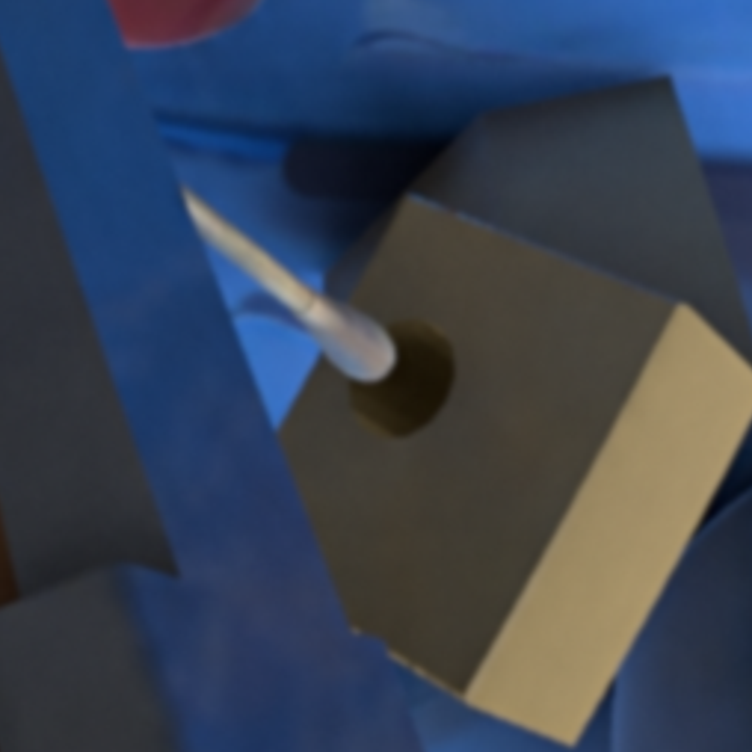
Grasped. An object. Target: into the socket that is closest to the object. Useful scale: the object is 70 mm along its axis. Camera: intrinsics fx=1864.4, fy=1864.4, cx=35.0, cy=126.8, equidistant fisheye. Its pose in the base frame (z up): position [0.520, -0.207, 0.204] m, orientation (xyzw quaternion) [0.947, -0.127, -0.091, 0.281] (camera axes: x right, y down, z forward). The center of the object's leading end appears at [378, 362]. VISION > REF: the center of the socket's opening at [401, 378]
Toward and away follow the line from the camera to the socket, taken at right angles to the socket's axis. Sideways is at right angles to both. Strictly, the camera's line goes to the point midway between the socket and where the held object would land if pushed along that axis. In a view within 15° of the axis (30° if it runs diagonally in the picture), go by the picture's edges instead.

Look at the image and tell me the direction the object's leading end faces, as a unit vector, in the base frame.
[0.25, -0.86, -0.44]
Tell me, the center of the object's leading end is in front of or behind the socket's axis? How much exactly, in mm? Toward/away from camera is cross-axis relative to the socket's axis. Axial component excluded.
in front, 2.4 mm
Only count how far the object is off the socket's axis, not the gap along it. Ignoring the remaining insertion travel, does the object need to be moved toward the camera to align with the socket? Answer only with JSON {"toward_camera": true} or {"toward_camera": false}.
{"toward_camera": false}
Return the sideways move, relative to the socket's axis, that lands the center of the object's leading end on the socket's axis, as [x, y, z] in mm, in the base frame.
[-1.5, 0.1, -1.8]
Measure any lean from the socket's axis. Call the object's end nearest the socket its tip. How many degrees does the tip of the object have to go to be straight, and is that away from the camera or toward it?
8°, toward the camera
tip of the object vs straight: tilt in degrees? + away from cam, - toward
+8°
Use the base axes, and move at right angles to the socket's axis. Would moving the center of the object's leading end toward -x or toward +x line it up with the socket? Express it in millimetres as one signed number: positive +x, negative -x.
-1.5
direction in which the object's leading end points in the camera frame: [0.53, 0.41, 0.74]
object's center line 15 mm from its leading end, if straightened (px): [275, 293]
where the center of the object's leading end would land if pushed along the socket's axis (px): [420, 390]
